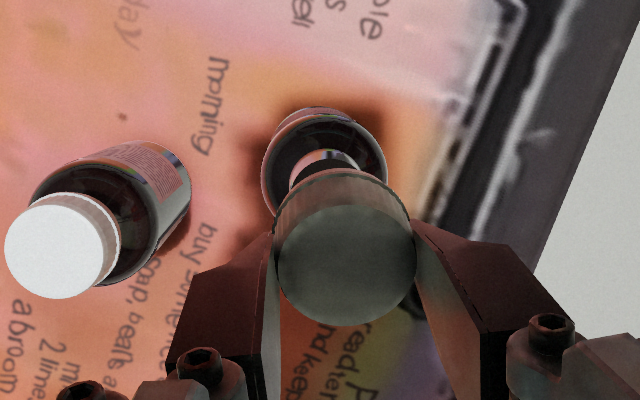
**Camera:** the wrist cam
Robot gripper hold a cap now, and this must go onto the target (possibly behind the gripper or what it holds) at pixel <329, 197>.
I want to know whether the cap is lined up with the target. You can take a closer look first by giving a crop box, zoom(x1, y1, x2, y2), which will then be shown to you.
zoom(260, 140, 480, 360)
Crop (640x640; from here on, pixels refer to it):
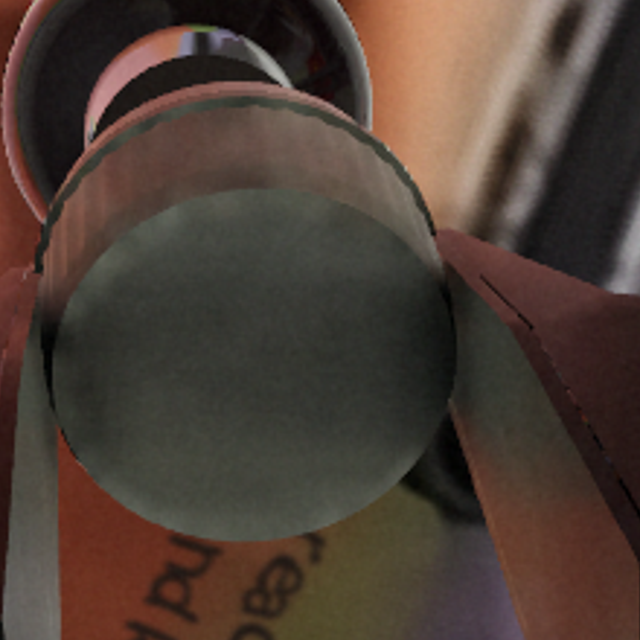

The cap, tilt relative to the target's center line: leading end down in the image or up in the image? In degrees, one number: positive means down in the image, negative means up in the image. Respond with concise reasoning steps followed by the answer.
Leading end at (230, 252)
10 mm back along its center line: (242, 312)
If it were straight, that would be at (240, 284)
The difference has a component of 28.7 px down in the image
At about 13.43 px/mm, that's 28.7 / 13.43 = 2.1 mm
Its rear end leans asin(2.1 / 10) = 12° that way, so its leading end points up in the image
Answer: -12

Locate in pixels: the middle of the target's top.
(202, 168)

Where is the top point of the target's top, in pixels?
(203, 53)

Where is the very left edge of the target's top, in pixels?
(86, 169)

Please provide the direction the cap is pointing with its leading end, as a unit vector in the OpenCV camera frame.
[-0.06, -0.40, 0.92]

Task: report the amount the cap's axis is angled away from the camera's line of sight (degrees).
26°

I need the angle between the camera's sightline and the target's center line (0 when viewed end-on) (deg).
11°

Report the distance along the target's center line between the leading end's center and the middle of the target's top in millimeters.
Hard to tell when looking along the axis: roughly 28 to 46 mm. A side view would settle it.
